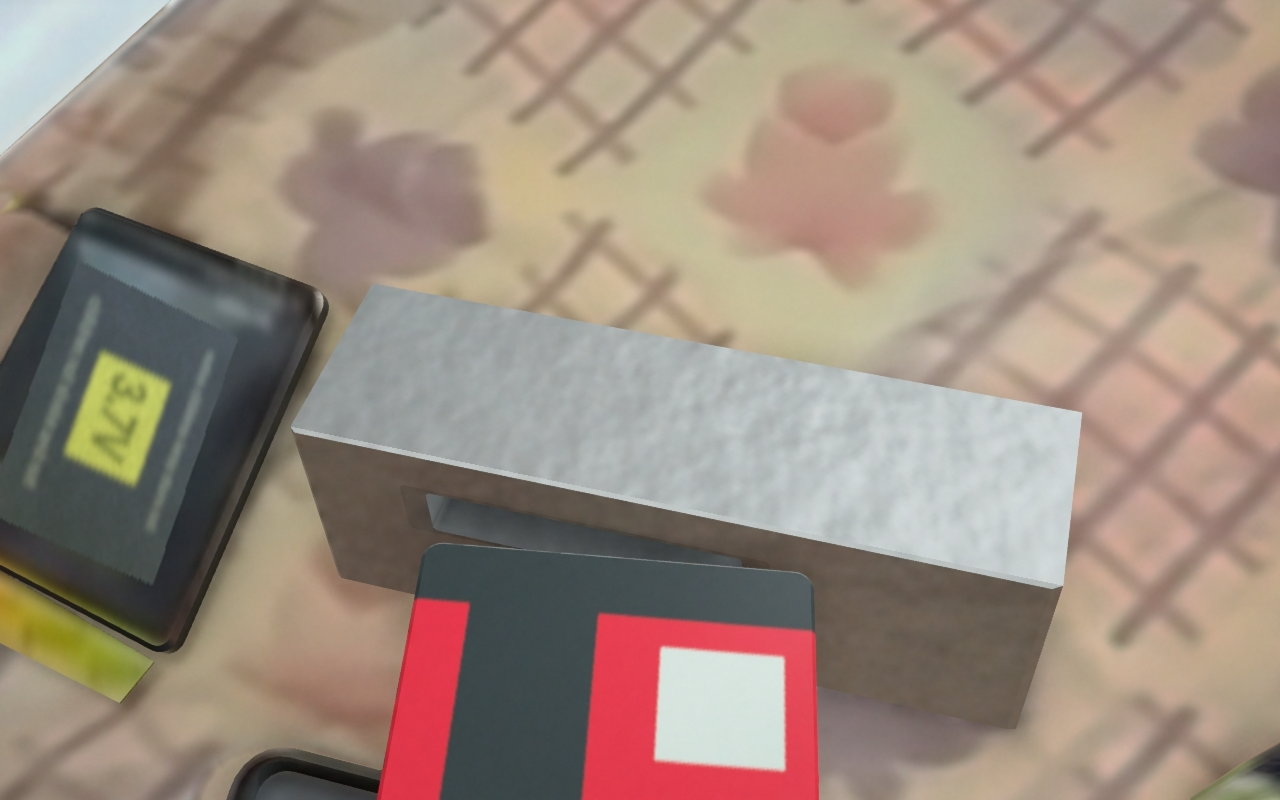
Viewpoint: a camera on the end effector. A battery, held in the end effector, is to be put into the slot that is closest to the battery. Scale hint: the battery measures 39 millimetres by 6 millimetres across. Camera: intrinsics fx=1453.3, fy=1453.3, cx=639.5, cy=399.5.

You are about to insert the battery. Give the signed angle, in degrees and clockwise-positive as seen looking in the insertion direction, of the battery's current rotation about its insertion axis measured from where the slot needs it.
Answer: +5°
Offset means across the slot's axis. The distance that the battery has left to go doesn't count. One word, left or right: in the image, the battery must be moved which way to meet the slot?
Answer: left
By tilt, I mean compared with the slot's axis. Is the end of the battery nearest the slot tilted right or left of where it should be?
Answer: left
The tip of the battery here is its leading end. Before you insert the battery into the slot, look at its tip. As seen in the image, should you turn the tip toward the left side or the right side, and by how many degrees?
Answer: The right side, 12 degrees
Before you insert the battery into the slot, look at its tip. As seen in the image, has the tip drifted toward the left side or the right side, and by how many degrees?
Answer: The left side, 12 degrees
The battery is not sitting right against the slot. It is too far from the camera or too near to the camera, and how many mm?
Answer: Too near to the camera, by 27.8 mm.
